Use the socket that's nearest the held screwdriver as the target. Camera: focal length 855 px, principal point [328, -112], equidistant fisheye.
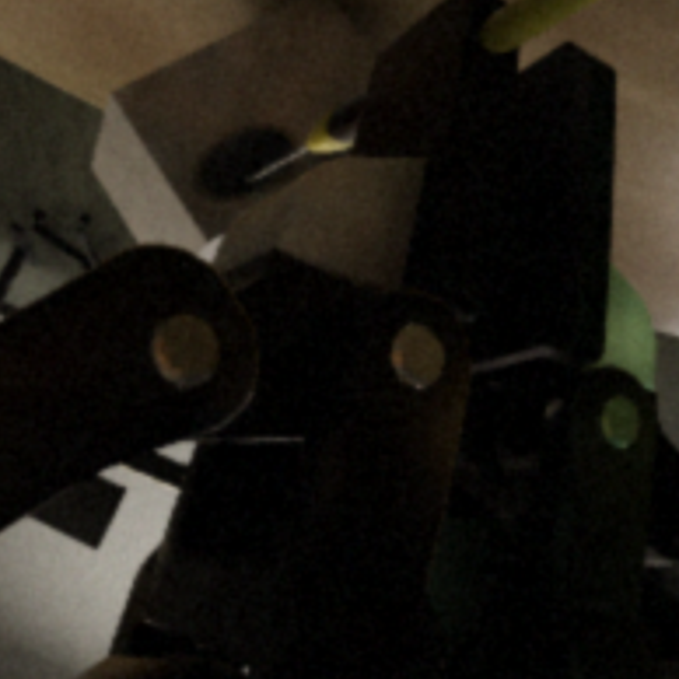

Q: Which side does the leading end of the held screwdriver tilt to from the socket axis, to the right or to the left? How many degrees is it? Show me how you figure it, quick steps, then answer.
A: Leading end at [243, 181]
50 mm back along its center line: [421, 81]
If it were straight, that would be at [342, 59]
The difference has a component of 83.7 px to the right
At about 7.84 px/mm, that's 83.7 / 7.84 = 10.7 mm
Its tail end leans asin(10.7 / 50) = 12° that way, so its leading end points to the left
Final answer: 12 degrees left

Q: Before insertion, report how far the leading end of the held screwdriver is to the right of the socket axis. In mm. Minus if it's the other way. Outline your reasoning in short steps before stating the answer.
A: Leading end at [243, 181], socket at [246, 162]
Gap along the axis ≈ 6.6 mm
Pushed straight in, it lands at [234, 192]
Its miss has a component of 10.8 px to the left
Scale that way ≈ 5.58 px/mm
Offset = 10.8 / 5.58 = 1.9 mm
Final answer: -1.9

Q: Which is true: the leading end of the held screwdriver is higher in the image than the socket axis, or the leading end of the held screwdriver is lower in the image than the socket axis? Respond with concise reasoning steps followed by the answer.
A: Leading end at [243, 181], socket at [246, 162]
Gap along the axis ≈ 6.6 mm
Pushed straight in, it lands at [234, 192]
Its miss has a component of 31.6 px toward the bottom of the picture
Scale that way ≈ 5.32 px/mm
Offset = 31.6 / 5.32 = 5.9 mm
Final answer: Lower
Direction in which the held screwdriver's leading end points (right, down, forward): [-0.51, 0.51, 0.69]
